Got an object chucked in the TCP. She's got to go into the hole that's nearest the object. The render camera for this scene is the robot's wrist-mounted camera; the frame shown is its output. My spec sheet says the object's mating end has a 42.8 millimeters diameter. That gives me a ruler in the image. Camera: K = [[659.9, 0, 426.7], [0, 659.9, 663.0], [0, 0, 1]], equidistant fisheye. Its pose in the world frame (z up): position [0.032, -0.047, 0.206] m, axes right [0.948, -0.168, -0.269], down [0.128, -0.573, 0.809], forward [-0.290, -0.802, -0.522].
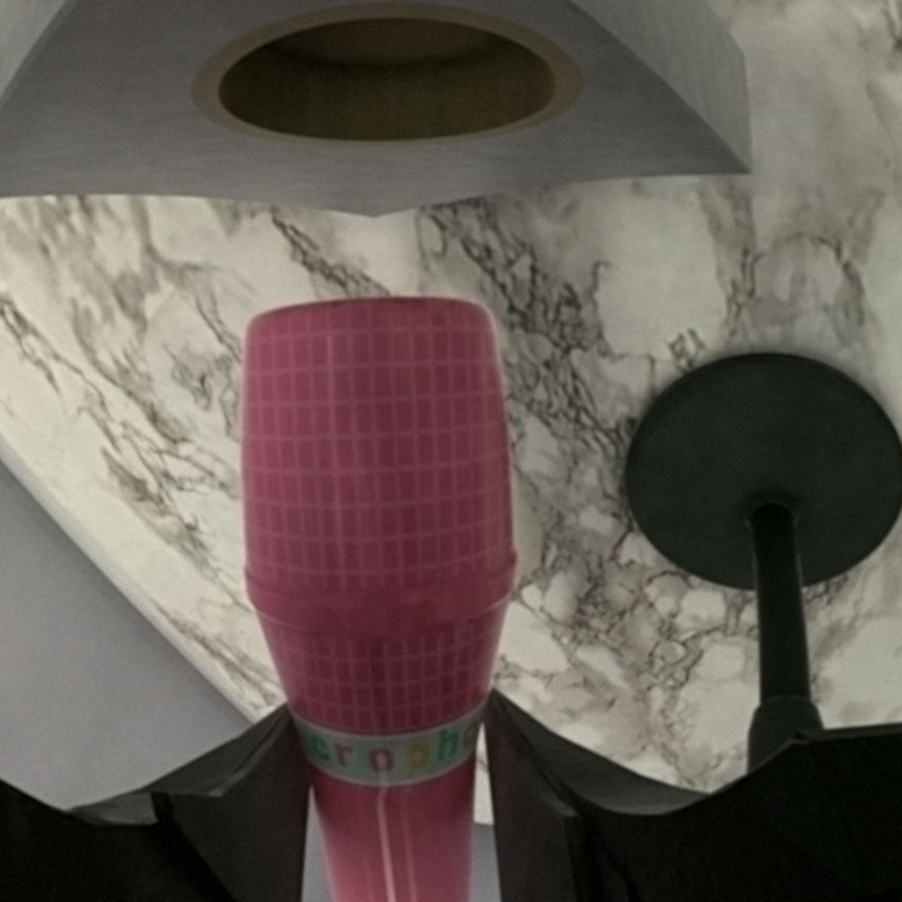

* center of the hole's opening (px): (387, 91)

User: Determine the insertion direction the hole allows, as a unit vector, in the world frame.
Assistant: [0.00, 0.87, -0.49]

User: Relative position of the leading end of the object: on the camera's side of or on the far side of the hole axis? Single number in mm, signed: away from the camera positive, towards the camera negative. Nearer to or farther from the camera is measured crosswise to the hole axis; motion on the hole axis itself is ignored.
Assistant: +21.6

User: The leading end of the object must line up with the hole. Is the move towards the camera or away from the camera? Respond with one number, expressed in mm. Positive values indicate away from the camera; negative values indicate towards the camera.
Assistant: -21.6
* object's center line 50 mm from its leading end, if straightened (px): (377, 593)

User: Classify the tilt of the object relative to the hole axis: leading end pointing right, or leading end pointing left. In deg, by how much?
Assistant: left, 1 deg
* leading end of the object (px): (368, 304)

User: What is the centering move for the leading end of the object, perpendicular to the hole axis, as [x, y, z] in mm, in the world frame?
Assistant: [11.2, 9.3, 16.3]
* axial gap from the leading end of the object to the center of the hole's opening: 28.6 mm

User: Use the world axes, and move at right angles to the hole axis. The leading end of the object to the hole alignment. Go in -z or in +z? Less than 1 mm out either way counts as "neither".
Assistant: +z
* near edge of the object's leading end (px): (366, 294)
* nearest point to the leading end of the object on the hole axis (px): (389, 288)

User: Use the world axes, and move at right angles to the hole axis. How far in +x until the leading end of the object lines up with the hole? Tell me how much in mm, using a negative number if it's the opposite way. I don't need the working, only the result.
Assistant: +11.2
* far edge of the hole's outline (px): (385, 141)

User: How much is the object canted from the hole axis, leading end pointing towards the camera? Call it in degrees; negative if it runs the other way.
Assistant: +1

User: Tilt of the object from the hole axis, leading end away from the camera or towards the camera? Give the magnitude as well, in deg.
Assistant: towards, 1 deg
